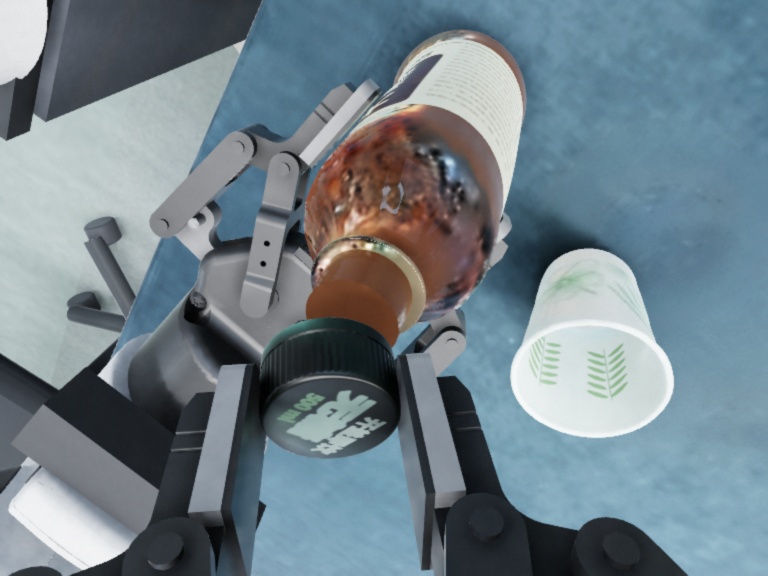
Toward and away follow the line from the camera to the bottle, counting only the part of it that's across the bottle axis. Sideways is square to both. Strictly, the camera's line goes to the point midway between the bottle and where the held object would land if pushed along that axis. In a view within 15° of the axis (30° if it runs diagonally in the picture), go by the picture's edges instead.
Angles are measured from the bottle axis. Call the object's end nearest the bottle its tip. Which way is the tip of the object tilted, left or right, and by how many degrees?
Left, 23 degrees

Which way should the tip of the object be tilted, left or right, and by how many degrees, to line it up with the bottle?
Right, 23 degrees

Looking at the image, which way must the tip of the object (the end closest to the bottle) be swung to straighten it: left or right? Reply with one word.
right
